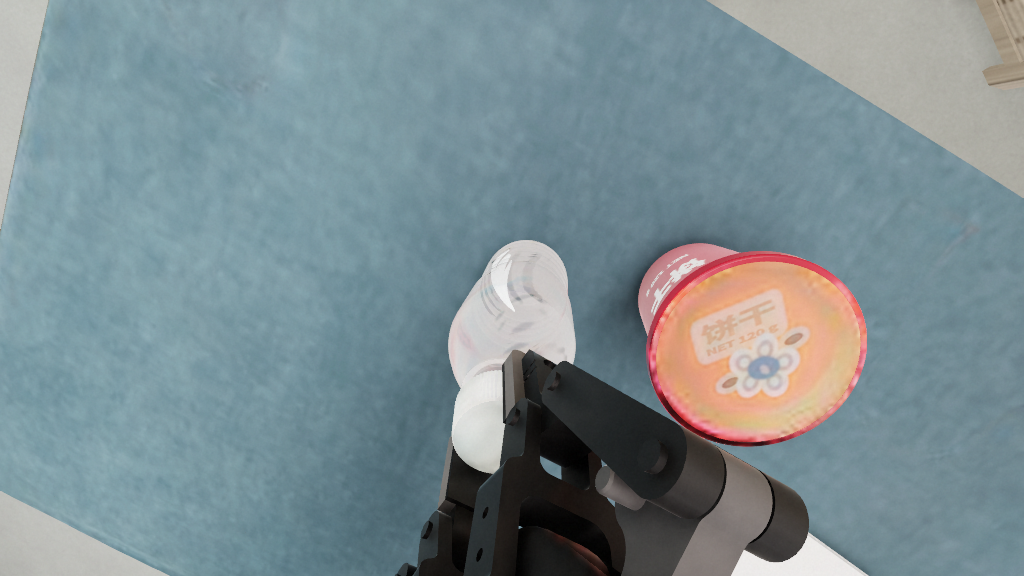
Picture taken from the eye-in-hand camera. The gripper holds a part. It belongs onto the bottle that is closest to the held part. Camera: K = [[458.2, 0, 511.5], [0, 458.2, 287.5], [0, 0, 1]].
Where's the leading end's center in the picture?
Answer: (498, 407)
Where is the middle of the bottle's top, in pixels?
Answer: (500, 397)
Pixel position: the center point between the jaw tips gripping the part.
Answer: (504, 413)
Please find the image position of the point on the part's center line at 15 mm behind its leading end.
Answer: (498, 433)
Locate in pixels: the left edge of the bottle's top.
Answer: (460, 388)
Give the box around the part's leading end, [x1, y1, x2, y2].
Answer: [455, 369, 542, 442]
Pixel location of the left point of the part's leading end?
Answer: (455, 400)
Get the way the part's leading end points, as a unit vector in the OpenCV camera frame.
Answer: [-0.03, -0.37, 0.93]
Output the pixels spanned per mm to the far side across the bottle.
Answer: 2.3
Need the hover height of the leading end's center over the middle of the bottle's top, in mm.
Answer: 8 mm
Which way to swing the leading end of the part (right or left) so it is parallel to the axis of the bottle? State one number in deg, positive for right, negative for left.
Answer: 7
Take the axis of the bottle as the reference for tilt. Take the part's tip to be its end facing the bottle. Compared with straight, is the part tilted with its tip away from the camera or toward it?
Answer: It's tilted with its tip toward the camera.
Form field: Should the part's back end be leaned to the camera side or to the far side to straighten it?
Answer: The back end should be leaned 5° to the camera side.
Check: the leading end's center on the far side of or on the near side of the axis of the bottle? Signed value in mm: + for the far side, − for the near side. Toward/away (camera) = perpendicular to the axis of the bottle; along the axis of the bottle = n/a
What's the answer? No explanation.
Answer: 0
